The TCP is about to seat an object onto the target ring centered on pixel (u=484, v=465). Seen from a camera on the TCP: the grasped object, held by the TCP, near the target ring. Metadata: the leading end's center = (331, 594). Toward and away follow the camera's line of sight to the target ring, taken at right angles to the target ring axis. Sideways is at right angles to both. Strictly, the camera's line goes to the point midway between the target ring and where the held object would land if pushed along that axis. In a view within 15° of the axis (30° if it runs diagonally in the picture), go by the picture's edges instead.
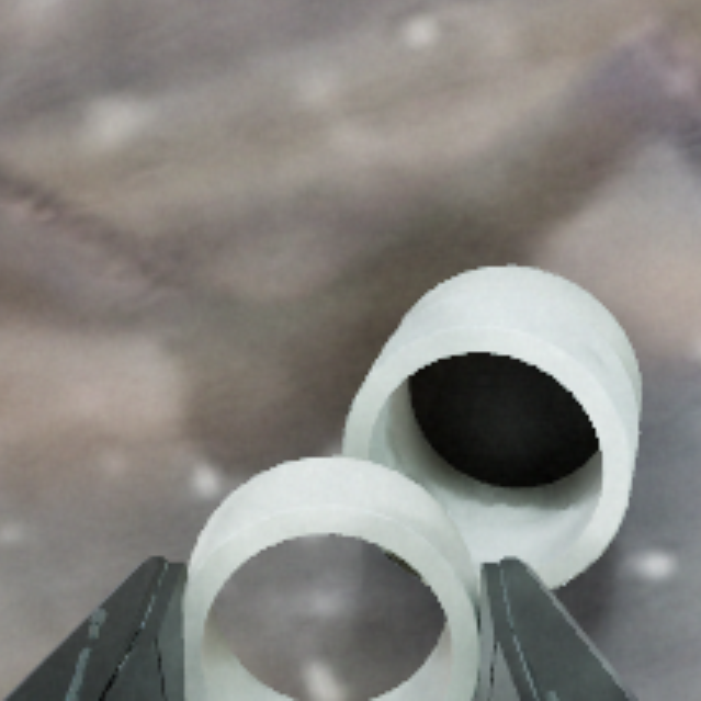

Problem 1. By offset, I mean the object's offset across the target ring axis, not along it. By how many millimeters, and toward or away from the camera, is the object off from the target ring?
12.7 mm away from the camera.
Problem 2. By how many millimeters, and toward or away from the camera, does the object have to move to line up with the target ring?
12.7 mm toward the camera.
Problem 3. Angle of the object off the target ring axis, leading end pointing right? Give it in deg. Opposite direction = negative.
-8
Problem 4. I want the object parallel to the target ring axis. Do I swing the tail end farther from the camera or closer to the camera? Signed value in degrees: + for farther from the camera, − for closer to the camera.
+6
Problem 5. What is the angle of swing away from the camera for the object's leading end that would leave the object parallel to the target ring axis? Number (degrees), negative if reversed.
-6
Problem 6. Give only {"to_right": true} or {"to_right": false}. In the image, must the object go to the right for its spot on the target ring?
{"to_right": true}
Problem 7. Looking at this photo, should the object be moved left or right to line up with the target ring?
It should be moved right.
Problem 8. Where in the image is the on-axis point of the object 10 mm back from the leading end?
(326, 651)
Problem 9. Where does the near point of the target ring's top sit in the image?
(538, 337)
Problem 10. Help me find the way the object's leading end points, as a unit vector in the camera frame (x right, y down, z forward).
[0.03, -0.16, 0.99]
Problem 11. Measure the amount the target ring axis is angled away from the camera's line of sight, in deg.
22 deg
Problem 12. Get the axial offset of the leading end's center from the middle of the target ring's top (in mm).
3.2 mm
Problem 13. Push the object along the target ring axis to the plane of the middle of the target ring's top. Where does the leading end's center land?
(339, 577)
